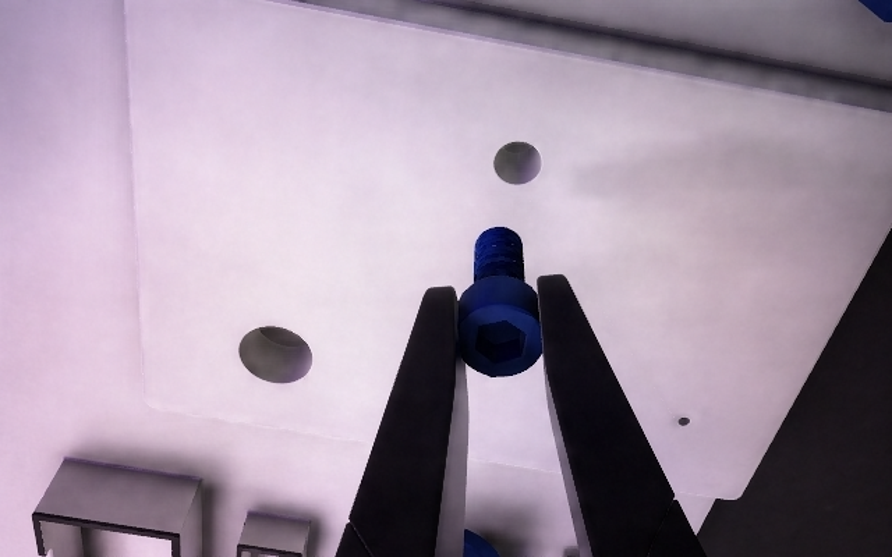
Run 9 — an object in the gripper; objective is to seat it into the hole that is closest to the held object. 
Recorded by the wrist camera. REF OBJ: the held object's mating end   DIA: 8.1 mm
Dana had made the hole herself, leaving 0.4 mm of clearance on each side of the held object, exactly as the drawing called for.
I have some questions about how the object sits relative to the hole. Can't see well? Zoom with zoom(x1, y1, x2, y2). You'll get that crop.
zoom(320, 30, 640, 350)
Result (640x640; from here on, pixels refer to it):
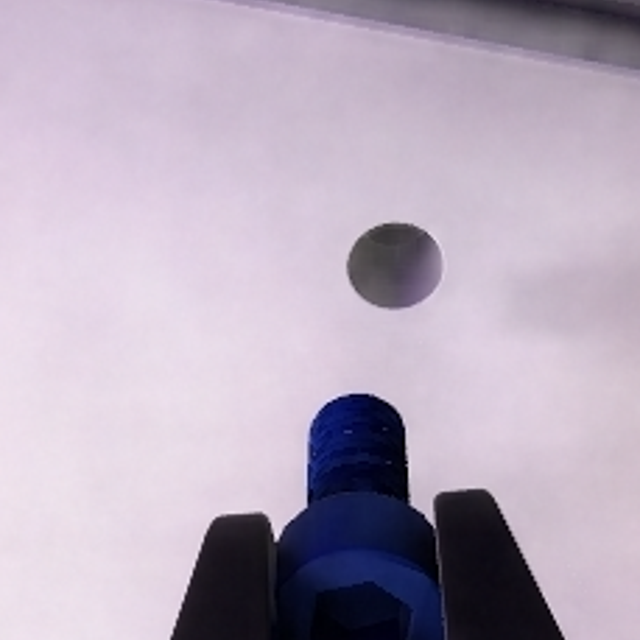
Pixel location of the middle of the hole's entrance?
(395, 266)
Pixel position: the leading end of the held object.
(357, 432)
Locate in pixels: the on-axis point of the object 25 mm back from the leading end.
(359, 598)
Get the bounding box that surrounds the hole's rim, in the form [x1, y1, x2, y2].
[348, 223, 442, 308]
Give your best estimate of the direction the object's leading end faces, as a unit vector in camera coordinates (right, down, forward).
[0.05, -0.51, 0.86]
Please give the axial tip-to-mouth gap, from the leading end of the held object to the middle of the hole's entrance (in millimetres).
25.8 mm
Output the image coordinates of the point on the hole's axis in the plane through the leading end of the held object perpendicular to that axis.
(401, 407)
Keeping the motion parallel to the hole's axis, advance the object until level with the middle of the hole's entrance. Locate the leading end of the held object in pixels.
(357, 290)
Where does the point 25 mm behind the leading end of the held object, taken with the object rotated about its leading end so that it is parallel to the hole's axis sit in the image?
(356, 618)
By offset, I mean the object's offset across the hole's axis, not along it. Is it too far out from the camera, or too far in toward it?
Too far out from the camera, 2.5 mm.
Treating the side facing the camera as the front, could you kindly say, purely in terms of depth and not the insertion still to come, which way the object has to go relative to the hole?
Toward the front
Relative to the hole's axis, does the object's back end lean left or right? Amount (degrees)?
right, 0.6°
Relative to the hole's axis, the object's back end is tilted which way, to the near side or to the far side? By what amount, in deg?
near side, 4.1°
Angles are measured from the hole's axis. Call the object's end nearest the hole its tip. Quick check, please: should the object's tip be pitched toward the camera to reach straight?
Yes
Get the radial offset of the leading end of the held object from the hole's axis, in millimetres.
4.4 mm
